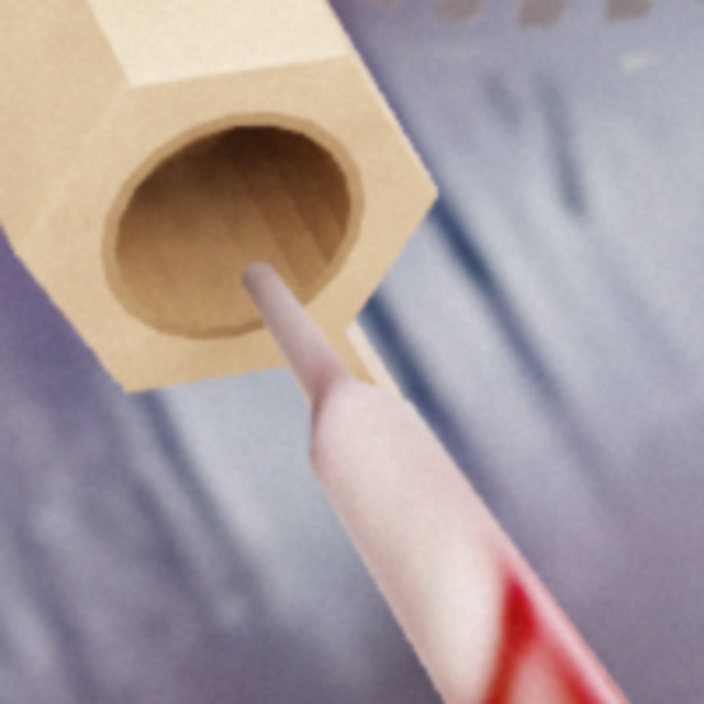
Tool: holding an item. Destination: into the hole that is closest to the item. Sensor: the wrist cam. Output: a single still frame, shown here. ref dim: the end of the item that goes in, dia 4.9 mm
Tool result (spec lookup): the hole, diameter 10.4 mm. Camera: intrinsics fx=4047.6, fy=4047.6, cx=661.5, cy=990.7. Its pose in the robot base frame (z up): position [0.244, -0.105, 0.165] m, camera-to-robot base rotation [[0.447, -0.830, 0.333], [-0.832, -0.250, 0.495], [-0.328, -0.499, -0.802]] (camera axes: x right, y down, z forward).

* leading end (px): x=254, y=272
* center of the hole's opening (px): x=234, y=228
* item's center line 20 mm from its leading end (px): x=454, y=580
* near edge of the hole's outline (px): x=188, y=142
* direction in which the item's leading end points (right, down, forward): [-0.45, -0.71, 0.55]
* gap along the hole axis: 3.0 mm
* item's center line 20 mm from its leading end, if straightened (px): x=417, y=579
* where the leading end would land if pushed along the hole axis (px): x=231, y=229

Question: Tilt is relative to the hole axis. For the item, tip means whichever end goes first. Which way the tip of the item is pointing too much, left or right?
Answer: It points too much to the left.

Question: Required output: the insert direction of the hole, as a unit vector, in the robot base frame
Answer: [0.62, 0.79, 0.00]

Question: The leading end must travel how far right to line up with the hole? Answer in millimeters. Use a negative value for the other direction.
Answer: +0.1

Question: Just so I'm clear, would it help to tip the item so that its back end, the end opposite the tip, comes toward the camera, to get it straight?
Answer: Yes

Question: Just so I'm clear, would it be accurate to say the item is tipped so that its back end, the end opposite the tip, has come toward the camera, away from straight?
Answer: No

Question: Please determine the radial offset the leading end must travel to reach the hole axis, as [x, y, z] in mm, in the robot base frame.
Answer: [0.1, -0.1, 0.0]
